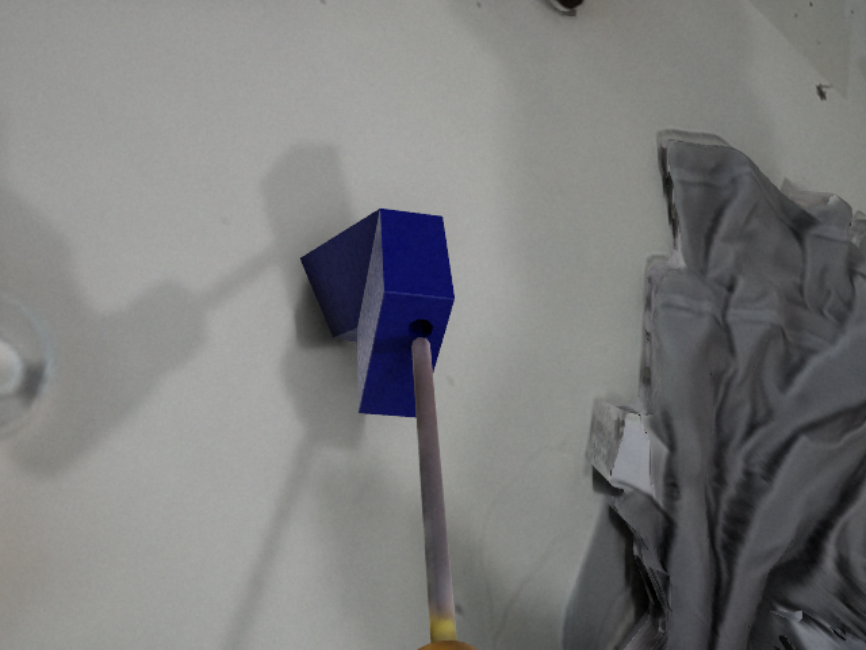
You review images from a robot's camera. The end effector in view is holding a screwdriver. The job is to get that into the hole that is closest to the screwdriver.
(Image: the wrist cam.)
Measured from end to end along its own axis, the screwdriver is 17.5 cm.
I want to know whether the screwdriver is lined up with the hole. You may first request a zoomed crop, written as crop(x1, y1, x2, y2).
crop(350, 320, 510, 480)
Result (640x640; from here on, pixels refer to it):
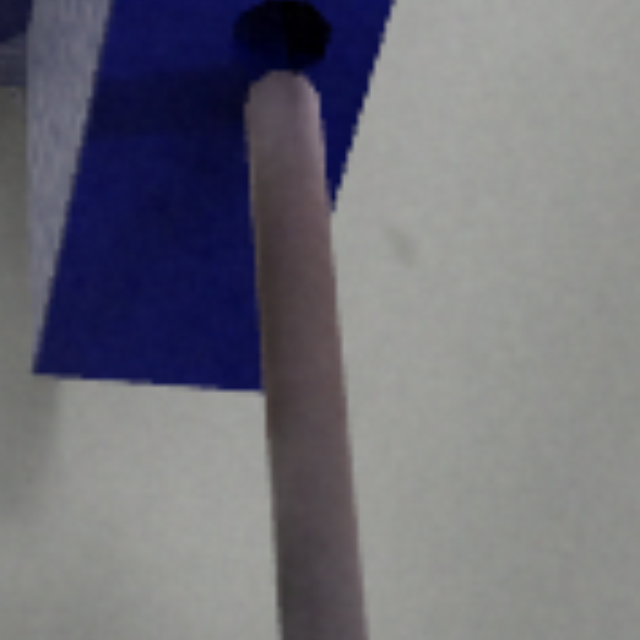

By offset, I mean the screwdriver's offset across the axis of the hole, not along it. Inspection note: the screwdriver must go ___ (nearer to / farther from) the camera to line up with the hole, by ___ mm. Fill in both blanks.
Nearer to, 3 mm

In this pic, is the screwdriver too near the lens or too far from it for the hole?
Too far

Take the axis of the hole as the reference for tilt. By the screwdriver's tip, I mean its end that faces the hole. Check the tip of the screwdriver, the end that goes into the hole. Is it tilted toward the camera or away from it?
Away from it
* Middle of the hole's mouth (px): [280, 38]
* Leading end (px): [282, 101]
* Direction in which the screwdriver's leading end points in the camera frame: [-0.05, -0.59, 0.80]
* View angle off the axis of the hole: 42.8°
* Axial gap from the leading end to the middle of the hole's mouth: 2 mm
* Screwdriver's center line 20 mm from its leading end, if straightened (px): [303, 335]
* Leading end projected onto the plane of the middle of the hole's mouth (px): [279, 75]
